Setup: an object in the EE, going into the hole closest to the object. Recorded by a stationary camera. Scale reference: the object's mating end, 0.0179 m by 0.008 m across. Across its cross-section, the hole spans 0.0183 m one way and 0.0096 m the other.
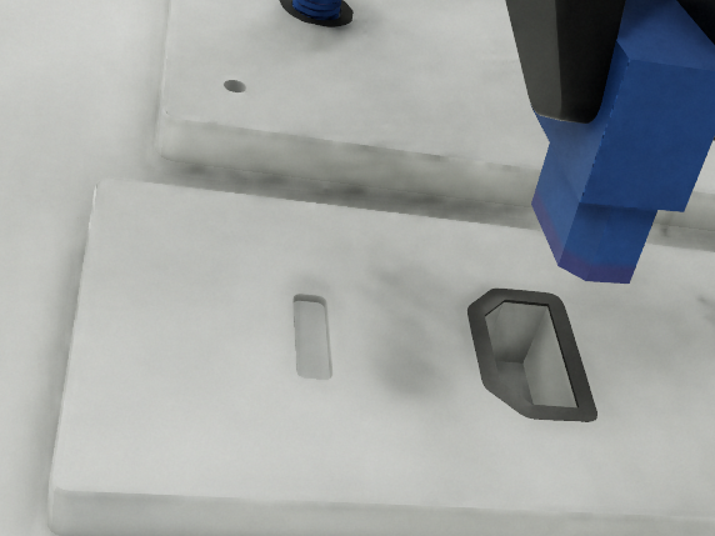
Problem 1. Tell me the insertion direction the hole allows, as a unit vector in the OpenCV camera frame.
[-0.28, 0.74, 0.61]
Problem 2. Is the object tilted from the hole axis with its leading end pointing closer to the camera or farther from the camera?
closer
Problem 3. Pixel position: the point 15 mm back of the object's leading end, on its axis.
(613, 124)
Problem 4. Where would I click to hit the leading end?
(575, 237)
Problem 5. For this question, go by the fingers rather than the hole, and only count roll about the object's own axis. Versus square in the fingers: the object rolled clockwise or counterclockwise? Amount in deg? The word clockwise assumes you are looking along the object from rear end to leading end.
0°
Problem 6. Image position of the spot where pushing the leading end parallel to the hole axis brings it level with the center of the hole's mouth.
(525, 351)
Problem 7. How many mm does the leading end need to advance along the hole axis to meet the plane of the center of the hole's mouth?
19.3 mm
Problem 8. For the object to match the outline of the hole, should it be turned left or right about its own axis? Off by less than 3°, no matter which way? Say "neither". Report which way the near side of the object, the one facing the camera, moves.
neither
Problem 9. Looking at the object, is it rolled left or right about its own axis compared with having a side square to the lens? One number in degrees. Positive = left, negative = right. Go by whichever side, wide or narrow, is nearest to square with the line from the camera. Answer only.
-26
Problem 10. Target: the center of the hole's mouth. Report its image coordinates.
(528, 350)
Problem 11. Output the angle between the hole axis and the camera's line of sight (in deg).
49
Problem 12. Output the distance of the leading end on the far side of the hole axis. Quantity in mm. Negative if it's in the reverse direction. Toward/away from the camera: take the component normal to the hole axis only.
-0.4
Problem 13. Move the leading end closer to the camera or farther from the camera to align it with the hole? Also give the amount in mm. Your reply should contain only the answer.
0.4 mm farther
